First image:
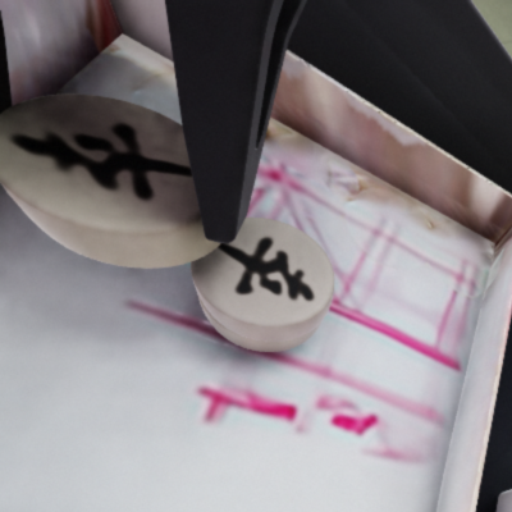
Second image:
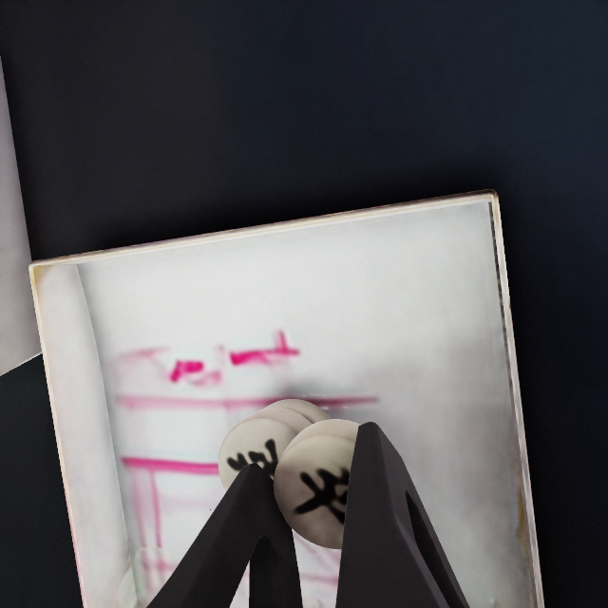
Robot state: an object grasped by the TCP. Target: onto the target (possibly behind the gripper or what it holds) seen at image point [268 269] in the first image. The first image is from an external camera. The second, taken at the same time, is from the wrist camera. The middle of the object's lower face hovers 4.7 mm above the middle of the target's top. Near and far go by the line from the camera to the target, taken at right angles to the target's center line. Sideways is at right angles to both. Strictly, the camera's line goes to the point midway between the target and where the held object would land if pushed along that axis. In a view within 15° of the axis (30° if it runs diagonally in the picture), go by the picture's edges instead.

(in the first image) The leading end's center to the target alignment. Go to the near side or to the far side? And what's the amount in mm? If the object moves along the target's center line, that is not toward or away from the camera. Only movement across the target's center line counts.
Near side, 12 mm
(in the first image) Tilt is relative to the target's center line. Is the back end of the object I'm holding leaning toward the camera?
No.
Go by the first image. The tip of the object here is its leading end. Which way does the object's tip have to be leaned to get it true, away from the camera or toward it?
Away
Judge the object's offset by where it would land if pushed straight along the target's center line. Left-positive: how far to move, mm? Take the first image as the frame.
-17 mm
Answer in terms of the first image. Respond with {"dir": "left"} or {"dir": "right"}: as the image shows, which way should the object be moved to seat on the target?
{"dir": "right"}
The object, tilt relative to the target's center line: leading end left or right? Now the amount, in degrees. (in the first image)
Left, 2°
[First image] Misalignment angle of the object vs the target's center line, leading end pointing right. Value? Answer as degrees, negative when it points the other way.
-2
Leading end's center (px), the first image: (141, 207)
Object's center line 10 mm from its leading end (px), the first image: (119, 161)
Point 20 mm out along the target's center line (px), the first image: (262, 209)
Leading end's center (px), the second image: (341, 472)
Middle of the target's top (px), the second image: (265, 470)
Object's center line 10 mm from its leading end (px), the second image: (331, 493)
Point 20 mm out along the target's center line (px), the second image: (233, 503)
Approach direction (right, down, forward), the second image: [0.29, -0.10, 0.95]
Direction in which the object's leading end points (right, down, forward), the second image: [0.26, -0.17, 0.95]
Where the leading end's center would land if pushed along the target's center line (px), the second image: (345, 465)
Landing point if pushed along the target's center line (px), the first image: (149, 223)
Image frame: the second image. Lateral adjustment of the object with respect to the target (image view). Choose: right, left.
Left
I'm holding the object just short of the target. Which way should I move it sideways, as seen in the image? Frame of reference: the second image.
Left.
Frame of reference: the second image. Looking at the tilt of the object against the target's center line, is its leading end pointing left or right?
Left
